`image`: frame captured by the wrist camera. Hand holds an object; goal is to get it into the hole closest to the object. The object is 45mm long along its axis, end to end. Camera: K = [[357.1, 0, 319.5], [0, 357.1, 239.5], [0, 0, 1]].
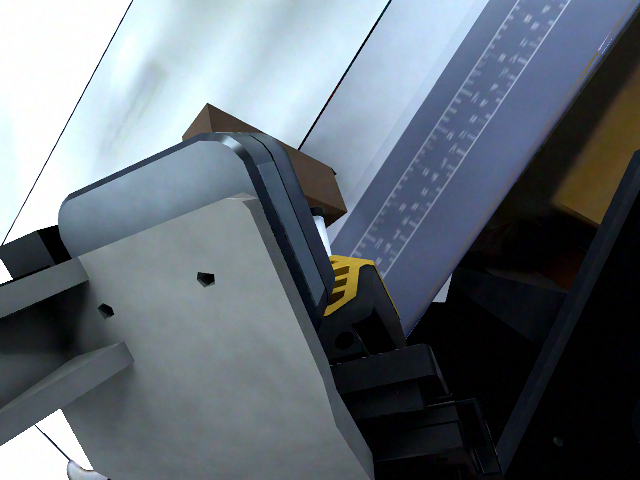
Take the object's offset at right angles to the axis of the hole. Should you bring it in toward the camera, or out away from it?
In toward the camera

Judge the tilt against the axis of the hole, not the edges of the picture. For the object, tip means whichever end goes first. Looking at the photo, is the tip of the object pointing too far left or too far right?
It's pointing too far right.

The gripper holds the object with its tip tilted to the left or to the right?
The tip is tilted to the right.

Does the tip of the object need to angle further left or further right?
Further left
